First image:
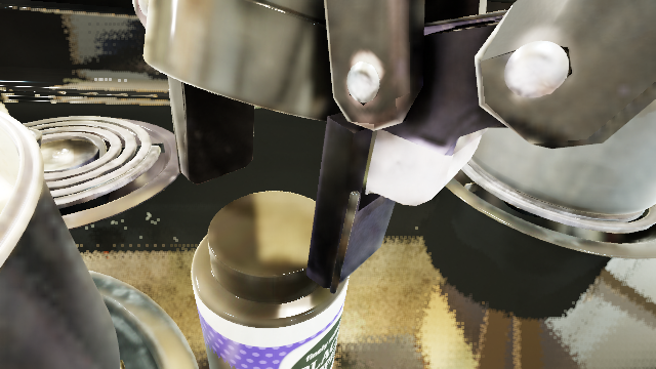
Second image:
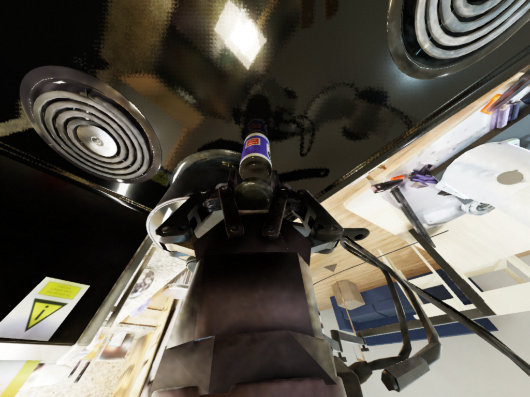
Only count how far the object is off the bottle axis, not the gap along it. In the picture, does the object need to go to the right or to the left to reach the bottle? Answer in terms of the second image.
It needs to go to the right.
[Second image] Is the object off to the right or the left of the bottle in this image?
The left
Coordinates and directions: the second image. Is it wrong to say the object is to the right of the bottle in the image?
Yes
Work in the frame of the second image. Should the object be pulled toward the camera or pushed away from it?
pulled
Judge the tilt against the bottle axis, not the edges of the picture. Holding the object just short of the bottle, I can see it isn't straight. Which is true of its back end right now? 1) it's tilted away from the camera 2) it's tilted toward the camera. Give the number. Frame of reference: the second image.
2
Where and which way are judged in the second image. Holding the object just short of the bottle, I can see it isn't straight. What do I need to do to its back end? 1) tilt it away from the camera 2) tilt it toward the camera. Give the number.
1
